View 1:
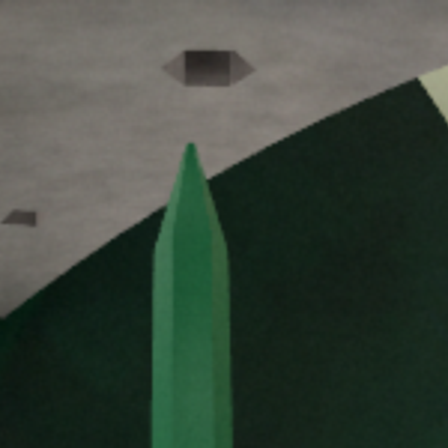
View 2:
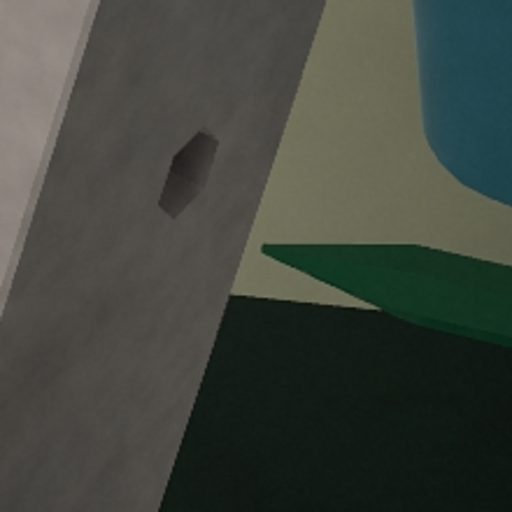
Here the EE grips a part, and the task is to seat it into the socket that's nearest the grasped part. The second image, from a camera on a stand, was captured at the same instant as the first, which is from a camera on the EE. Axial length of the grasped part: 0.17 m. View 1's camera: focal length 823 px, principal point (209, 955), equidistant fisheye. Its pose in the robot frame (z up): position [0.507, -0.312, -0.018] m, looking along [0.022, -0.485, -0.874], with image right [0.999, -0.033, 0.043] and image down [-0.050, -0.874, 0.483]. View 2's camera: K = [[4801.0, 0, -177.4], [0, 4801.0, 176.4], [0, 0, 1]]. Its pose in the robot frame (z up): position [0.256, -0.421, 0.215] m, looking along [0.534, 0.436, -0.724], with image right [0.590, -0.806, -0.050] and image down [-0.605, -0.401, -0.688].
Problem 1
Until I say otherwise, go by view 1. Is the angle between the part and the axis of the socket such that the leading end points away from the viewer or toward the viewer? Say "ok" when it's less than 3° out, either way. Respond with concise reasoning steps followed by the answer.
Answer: If it were straight, the part would be seen about 63° from end-on
It's seen about 43° from end-on
Its back end leans 63 - 43 = 20° toward the viewer, so its leading end points away from the viewer
Answer: away
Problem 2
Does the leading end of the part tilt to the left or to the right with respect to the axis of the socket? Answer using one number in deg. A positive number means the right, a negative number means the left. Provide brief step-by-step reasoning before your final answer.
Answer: Leading end at (190, 145)
30 mm back along its center line: (191, 350)
If it were straight, that would be at (194, 384)
The difference has a component of 1.1 px to the left
At about 10.18 px/mm, that's 1.1 / 10.18 = 0.1 mm
Its back end leans asin(0.1 / 30) = 0° that way
Answer: 0
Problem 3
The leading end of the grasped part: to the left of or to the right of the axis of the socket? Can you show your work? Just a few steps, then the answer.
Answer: Leading end at (190, 145), socket at (208, 68)
Gap along the axis ≈ 9.6 mm
Pushed straight in, it lands at (189, 79)
Its miss has a component of 18.9 px to the left
Scale that way ≈ 9.44 px/mm
Offset = 18.9 / 9.44 = 2.0 mm
Answer: left
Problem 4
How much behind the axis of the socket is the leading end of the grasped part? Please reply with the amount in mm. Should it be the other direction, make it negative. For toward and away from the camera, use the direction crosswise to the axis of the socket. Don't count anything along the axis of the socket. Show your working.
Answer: View 1: leading end at (190, 145), socket at (208, 68)
View 2: leading end at (263, 248), socket at (188, 172)
Let g be the gap along the axis, d the offset away from view 1's camera, and s the offset to the right in view 1
s ≈ -2.0 mm
In view 1 it looks 9.5 mm out along the axis: 0.84 g + 0.54 d + 0.01 s = 9.5
In view 2 it looks 3.2 mm across the axis (down is positive): 0.59 d - 0.81 s = 3.2
Solving: g = 9.6 mm, d = 2.7 mm
Answer: +2.7
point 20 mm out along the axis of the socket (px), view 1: (211, 213)
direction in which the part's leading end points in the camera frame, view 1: [-0.01, -0.99, -0.17]
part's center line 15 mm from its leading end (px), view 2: (395, 279)
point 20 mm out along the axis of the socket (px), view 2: (372, 264)
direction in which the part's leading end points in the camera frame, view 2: [-0.72, -0.17, 0.67]
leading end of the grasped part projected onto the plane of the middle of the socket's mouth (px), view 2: (177, 205)
